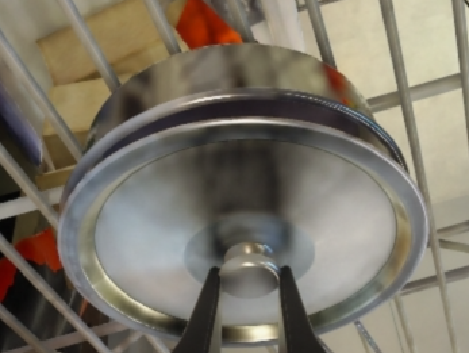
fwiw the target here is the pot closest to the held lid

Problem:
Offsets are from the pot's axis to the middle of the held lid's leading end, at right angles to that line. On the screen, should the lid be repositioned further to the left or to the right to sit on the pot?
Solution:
It should be repositioned further to the left.
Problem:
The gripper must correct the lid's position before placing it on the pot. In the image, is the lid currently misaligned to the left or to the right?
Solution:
To the right
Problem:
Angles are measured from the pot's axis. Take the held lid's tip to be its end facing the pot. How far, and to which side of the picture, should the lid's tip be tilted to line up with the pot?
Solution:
4.9° to the left
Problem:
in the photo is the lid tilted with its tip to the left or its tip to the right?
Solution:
right
